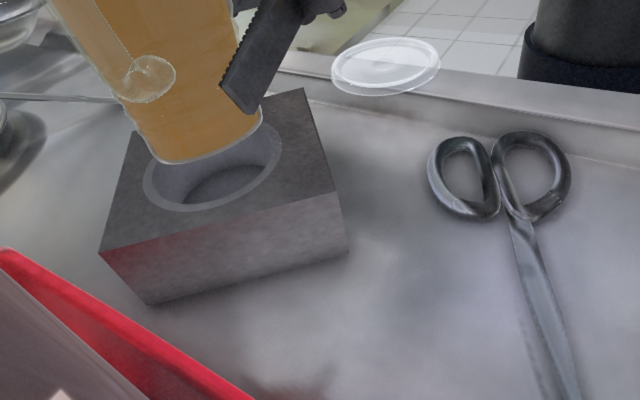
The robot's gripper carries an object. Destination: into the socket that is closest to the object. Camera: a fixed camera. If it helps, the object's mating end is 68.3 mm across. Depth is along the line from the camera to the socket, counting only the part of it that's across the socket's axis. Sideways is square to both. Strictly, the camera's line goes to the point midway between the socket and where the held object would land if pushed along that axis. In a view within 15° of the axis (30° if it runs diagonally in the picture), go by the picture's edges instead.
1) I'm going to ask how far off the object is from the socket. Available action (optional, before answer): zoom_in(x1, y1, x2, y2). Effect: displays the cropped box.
zoom_in(60, 0, 420, 360)
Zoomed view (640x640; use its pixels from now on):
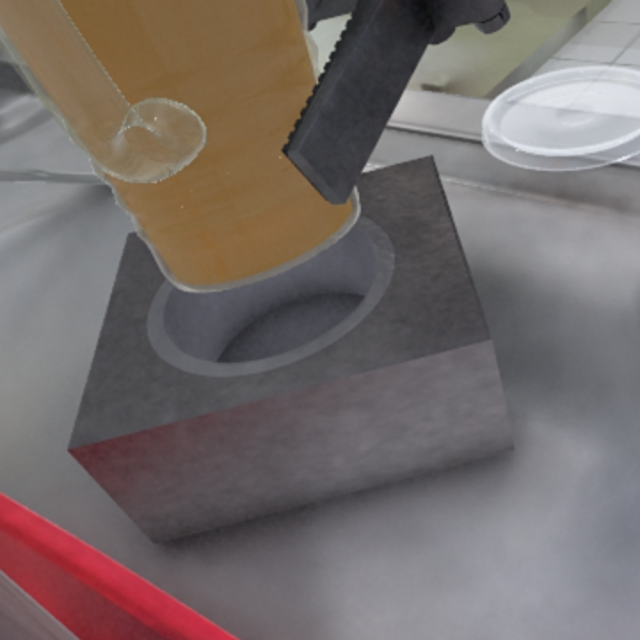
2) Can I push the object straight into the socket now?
Not yet. Swing the object's top 12.5° toward the camera, pivoting on its bottom. Shift the object 4.2 mm left and 7.7 mm toward the camera. Then slide it straight in.
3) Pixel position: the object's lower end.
[268, 243]
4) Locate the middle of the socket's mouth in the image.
[271, 282]
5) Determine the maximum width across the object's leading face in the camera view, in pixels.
201
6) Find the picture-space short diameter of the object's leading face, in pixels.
65
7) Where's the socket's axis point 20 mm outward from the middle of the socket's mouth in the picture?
[247, 231]
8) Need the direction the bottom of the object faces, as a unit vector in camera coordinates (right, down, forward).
[0.27, 0.80, 0.53]
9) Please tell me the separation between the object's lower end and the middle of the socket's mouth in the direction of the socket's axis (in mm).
8.8
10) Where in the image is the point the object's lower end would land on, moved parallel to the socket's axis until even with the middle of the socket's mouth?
[277, 265]
